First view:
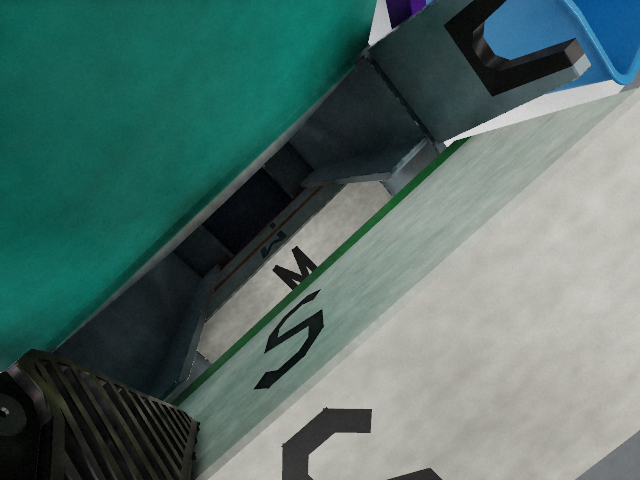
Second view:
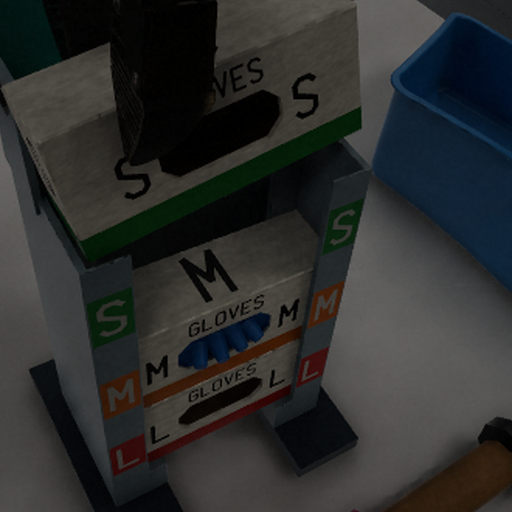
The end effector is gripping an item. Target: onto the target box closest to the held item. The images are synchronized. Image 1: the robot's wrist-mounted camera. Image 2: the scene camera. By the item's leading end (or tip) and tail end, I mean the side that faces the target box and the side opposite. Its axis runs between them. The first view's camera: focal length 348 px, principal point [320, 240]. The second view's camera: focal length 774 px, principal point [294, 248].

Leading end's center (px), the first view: [342, 327]
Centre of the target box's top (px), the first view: [304, 277]
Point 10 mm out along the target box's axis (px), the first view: [307, 281]
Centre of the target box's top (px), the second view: [208, 275]
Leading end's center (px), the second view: [211, 167]
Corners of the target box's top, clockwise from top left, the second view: [65, 293], [296, 207], [339, 258], [99, 357]
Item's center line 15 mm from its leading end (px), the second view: [206, 141]
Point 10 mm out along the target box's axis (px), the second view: [208, 262]
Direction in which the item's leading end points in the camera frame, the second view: [0.10, 0.67, 0.73]
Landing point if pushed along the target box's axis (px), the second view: [208, 274]
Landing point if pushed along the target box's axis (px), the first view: [304, 276]
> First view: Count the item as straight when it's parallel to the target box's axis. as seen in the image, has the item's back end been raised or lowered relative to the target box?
it's been lowered.
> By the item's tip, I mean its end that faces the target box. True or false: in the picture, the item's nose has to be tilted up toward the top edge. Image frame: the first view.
False
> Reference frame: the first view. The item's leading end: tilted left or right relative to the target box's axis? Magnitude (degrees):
11 deg right
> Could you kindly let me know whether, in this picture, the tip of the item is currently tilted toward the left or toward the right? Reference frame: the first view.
The tip is tilted toward the right.
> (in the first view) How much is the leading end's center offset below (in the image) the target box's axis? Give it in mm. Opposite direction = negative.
-0.8
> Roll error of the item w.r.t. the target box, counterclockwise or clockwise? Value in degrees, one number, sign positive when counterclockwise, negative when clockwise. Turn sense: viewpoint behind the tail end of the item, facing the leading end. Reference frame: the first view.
0
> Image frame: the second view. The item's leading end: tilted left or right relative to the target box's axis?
Right
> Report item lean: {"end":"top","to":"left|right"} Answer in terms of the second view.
{"end":"top","to":"left"}
